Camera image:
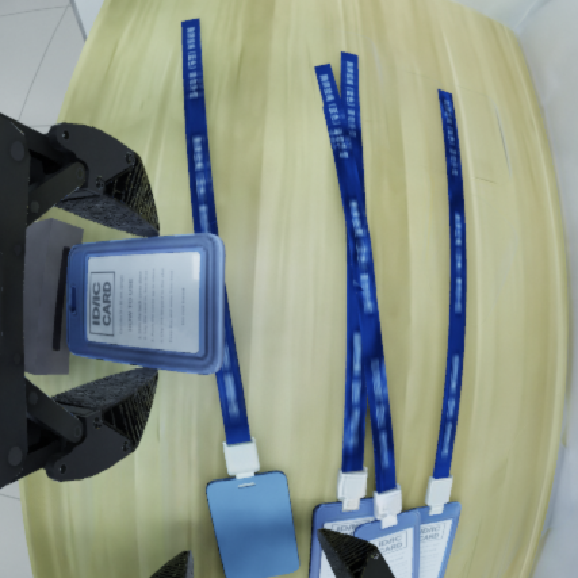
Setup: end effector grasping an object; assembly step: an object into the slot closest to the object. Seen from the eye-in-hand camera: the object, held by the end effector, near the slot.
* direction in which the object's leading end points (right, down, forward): [-0.94, -0.01, 0.33]
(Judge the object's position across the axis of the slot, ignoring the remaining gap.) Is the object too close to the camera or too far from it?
Too close
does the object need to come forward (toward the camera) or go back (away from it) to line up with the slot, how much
back, 4.2 mm
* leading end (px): (68, 299)
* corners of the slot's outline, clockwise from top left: (63, 245), (70, 247), (59, 351), (52, 350)
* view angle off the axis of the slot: 35°
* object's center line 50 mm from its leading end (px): (125, 301)
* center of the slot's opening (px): (60, 298)
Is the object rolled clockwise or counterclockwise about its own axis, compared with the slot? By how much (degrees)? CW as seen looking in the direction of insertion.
counterclockwise, 7°
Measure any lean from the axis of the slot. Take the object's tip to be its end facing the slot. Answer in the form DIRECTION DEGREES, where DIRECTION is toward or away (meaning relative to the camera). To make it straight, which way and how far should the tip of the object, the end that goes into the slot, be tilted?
away 4
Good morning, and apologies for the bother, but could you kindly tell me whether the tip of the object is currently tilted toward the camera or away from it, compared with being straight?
Toward
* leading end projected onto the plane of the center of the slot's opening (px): (55, 298)
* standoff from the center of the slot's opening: 1.57 cm
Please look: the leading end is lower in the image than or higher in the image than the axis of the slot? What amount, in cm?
lower, 0.06 cm
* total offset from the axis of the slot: 0.43 cm
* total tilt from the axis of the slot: 4°
